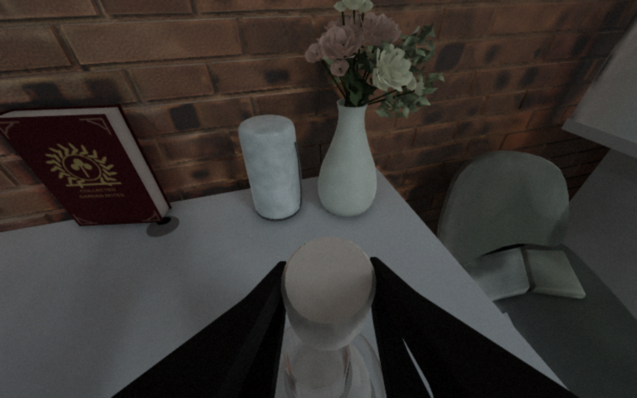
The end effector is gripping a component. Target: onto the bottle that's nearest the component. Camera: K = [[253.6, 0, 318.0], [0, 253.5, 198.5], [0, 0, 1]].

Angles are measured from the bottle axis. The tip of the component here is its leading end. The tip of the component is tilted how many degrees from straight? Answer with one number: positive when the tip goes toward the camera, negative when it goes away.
-10°

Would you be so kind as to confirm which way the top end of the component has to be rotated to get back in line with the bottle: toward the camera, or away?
Away

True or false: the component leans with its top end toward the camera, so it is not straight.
True

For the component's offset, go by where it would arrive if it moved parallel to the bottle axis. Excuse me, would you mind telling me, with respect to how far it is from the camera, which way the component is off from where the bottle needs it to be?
Too far from the camera

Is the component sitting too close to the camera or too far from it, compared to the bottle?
Too far

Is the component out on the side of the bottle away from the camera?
Yes

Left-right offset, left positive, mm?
-5.5 mm

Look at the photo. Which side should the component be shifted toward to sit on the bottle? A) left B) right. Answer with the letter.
A

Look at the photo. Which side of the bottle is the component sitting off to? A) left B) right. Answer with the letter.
B
